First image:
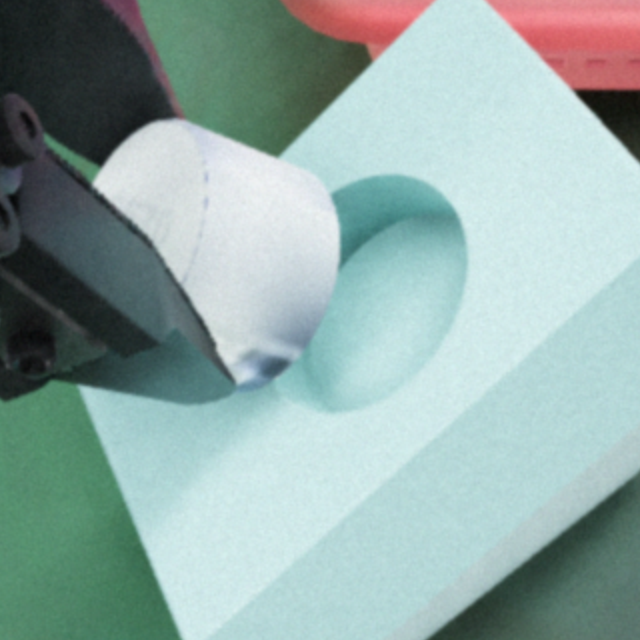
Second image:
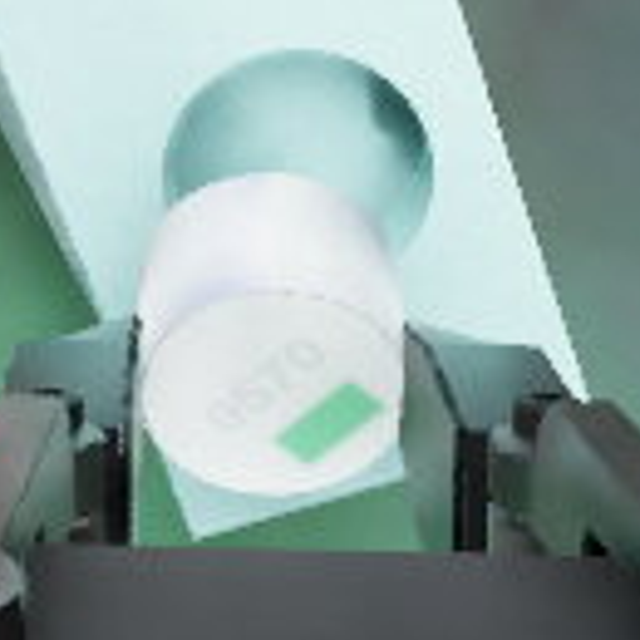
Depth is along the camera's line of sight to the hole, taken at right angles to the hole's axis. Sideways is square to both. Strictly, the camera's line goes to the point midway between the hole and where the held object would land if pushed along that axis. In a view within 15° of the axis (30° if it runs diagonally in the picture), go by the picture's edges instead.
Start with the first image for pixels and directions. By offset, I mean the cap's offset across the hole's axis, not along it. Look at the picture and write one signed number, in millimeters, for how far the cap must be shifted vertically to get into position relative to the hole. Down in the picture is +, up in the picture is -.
-5.7 mm

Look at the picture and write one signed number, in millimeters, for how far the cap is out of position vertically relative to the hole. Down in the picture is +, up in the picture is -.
+5.7 mm

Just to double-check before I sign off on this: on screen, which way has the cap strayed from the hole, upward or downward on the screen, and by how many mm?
Downward, 5.7 mm

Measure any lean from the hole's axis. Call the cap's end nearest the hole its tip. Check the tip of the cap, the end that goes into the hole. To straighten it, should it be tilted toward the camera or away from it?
Away from it

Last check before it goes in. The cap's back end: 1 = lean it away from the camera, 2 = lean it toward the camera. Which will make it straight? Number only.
2

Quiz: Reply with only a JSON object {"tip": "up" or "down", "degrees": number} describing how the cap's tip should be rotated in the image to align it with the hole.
{"tip": "down", "degrees": 9}

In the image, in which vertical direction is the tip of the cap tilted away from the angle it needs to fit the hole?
Up

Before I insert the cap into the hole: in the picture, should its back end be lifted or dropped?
Lifted

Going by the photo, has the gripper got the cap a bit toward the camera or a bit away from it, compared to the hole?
A bit away from the camera, 9.6 mm.

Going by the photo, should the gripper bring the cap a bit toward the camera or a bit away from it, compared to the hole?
A bit toward the camera, 9.6 mm.
